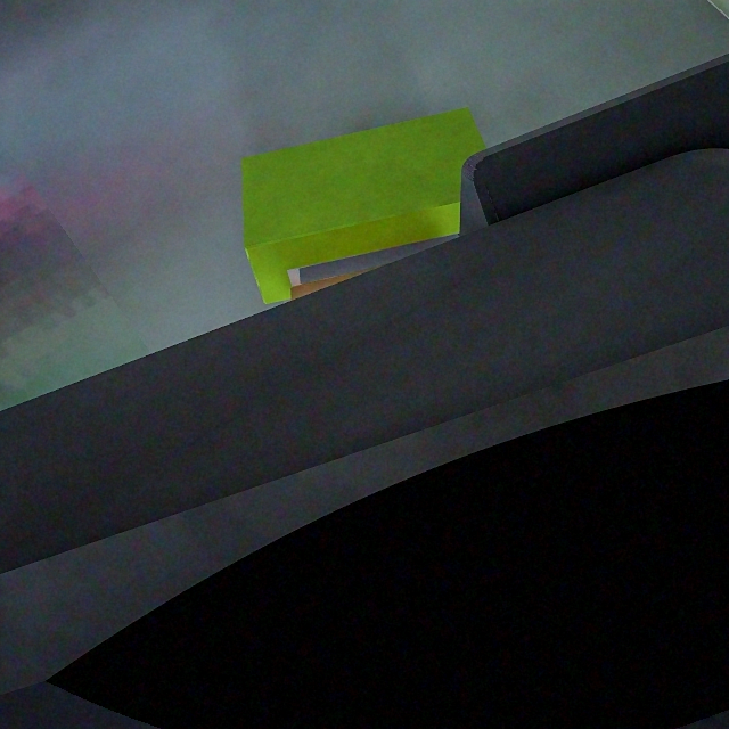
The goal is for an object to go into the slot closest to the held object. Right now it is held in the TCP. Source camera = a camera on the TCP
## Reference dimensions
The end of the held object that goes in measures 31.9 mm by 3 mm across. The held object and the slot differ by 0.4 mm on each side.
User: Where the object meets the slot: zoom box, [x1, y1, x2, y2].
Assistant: [210, 90, 560, 440]
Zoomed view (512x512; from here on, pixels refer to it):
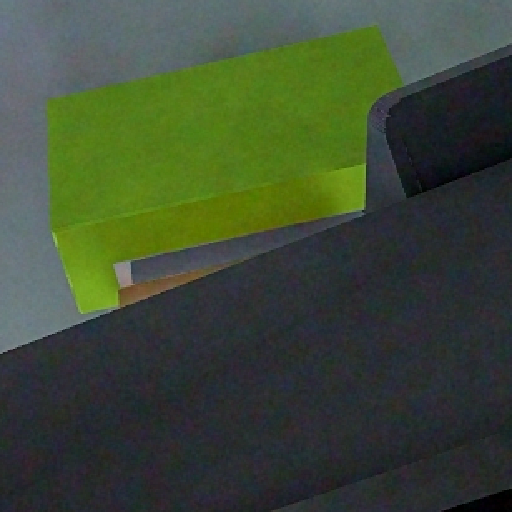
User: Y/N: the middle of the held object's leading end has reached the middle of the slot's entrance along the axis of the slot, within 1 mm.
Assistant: Yes
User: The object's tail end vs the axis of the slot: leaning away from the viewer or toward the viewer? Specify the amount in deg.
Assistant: 8° toward
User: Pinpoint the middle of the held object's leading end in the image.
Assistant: x=235, y=269
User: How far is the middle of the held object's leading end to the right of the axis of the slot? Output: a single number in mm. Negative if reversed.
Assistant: -2
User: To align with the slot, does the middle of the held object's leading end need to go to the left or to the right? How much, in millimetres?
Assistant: 2 mm right
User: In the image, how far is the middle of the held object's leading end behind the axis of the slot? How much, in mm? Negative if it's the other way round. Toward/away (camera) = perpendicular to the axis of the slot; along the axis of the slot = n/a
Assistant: 3
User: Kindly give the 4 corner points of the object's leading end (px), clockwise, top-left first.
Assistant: x=118, y=289, x=348, y=229, x=352, y=248, x=124, y=307
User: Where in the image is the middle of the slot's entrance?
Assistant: x=248, y=246
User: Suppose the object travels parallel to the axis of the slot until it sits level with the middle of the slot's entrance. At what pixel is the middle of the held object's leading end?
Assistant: x=234, y=265
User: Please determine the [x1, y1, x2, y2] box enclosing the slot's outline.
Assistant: [126, 209, 369, 283]
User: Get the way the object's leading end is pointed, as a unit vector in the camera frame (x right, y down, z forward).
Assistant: [-0.09, -0.60, 0.79]
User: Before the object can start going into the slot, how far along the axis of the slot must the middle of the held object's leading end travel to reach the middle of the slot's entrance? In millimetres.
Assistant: 1 mm
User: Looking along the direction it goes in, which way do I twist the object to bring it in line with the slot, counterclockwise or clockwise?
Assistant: Twist it 3° clockwise.
